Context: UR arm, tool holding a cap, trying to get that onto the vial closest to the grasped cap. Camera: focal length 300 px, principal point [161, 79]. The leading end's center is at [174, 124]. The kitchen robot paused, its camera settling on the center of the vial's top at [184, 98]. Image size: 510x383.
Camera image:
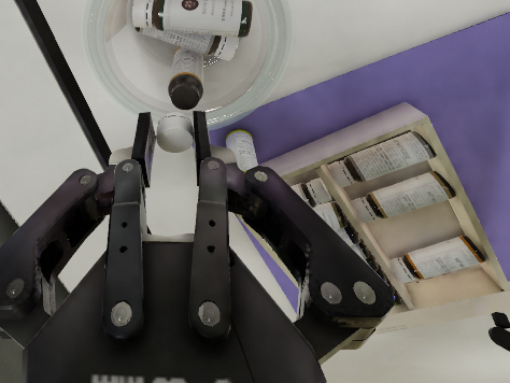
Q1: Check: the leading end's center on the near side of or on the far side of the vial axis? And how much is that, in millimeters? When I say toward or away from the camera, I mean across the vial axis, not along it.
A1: 9 mm to the far side
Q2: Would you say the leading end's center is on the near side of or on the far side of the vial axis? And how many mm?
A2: 9 mm to the far side
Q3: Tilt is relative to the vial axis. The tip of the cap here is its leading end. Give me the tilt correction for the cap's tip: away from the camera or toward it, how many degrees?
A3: Away from the camera, 9°
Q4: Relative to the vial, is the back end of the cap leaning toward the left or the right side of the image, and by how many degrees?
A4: Toward the right side, 5 degrees
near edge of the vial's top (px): [186, 85]
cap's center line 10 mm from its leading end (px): [174, 136]
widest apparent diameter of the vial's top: 28 px
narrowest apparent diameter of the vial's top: 24 px
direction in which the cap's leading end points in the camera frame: [0.03, -0.59, 0.81]
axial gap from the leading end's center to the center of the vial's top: 17 mm
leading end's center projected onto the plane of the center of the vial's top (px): [176, 109]
